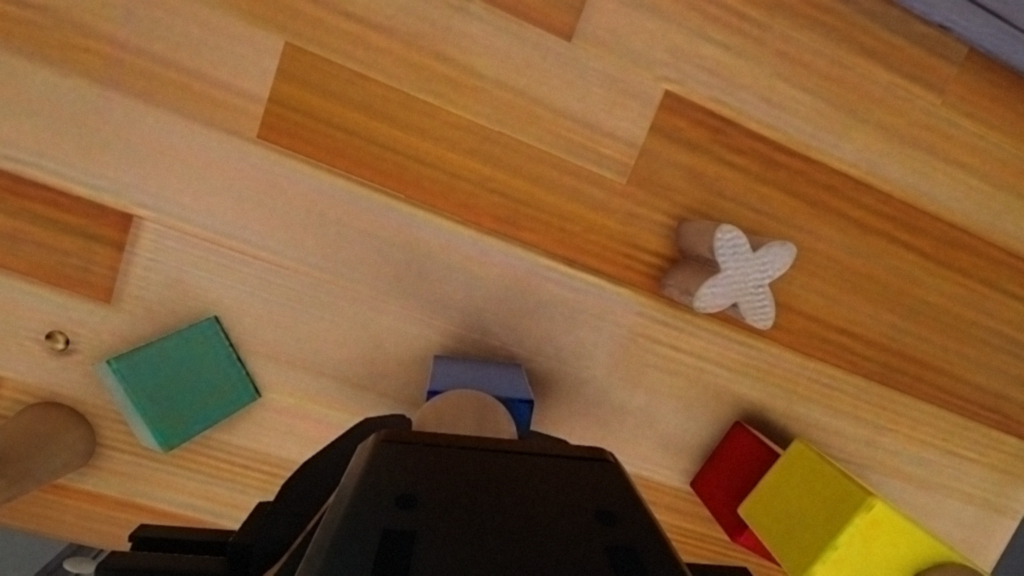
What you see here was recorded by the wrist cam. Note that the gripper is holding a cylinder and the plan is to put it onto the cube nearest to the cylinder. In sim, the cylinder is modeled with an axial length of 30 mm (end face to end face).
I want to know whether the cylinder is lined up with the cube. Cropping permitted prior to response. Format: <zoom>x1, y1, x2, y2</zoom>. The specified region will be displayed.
<zoom>300, 356, 520, 576</zoom>
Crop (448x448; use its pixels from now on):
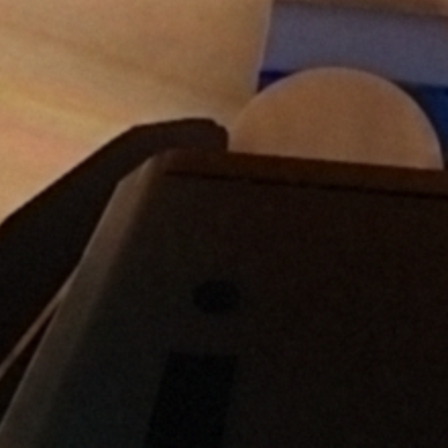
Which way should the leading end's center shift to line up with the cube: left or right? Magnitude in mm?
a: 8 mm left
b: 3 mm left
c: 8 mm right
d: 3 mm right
d
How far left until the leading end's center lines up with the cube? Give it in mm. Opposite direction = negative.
-3
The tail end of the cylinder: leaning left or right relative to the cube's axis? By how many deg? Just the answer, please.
Left, 1°
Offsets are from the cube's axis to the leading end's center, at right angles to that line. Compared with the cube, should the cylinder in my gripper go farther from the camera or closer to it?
It should go farther from the camera.
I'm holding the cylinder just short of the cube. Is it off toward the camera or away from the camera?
It's off toward the camera.
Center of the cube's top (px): (354, 186)
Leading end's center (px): (331, 169)
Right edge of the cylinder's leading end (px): (441, 165)
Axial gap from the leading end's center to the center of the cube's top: 0 mm
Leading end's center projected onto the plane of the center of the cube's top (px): (331, 167)
